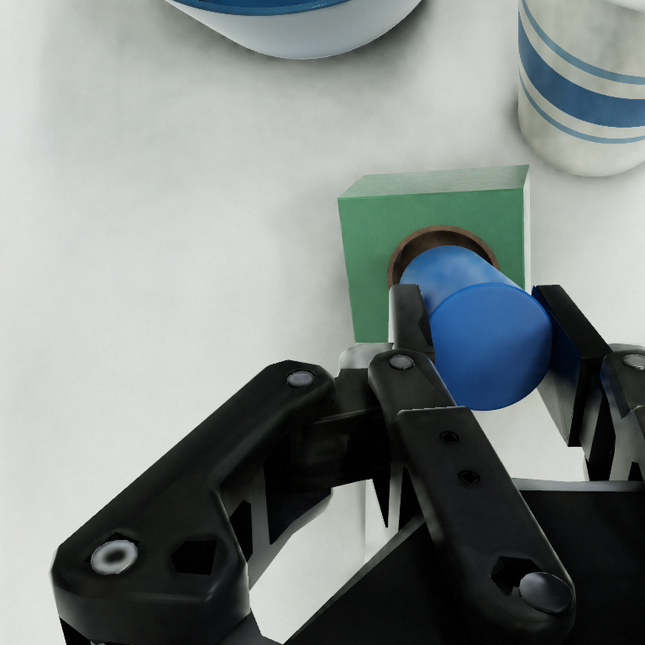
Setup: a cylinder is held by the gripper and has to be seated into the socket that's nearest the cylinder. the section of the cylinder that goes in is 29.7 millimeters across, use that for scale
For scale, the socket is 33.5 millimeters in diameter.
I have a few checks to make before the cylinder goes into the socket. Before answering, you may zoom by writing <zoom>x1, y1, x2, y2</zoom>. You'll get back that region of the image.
<zoom>320, 170, 620, 470</zoom>
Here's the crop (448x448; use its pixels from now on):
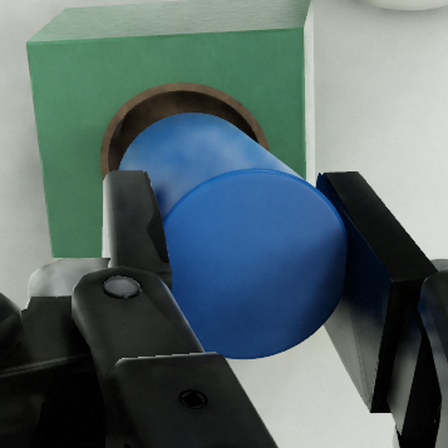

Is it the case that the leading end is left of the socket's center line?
no

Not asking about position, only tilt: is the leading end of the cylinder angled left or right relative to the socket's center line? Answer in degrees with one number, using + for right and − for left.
-12

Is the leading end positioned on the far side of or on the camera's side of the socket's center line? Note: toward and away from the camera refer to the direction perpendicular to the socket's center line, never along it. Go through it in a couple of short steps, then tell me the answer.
Leading end at [188, 184], socket at [183, 164]
Gap along the axis ≈ 14.4 mm
Pushed straight in, it lands at [199, 159]
Its miss has a component of 10.6 px towards the camera
Scale that way ≈ 4.29 px/mm
Offset = 10.6 / 4.29 = 2.5 mm
Answer: camera's side

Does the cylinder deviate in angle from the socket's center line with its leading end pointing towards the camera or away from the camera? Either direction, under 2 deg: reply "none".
away

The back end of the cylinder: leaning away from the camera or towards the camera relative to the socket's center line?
towards

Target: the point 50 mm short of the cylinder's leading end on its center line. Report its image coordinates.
[237, 248]

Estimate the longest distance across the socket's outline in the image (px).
155 px

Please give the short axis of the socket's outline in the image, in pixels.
141 px

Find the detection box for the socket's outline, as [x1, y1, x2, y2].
[108, 90, 262, 233]

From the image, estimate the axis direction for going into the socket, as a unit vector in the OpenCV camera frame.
[0.31, -0.41, 0.86]

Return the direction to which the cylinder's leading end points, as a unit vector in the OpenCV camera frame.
[0.02, -0.24, 0.97]

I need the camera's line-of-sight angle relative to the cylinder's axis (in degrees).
15 deg

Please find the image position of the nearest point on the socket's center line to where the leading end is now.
[171, 188]
